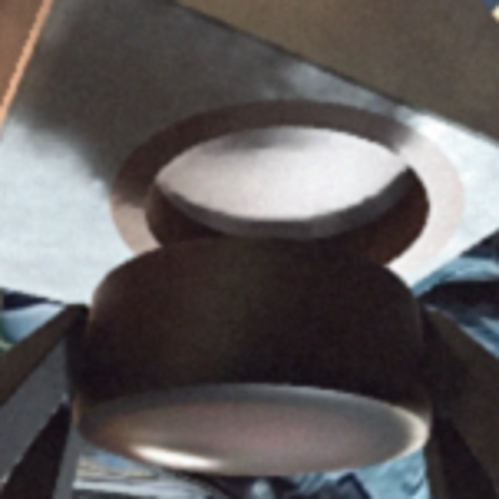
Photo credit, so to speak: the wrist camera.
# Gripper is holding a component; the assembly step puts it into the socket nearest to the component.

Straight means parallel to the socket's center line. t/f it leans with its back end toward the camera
false
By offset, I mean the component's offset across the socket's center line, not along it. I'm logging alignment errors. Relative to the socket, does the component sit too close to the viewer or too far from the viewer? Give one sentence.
It sits too close to the viewer.
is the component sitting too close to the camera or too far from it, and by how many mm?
too close to the camera, 5.1 mm
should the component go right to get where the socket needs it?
yes
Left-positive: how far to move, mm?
-5.6 mm
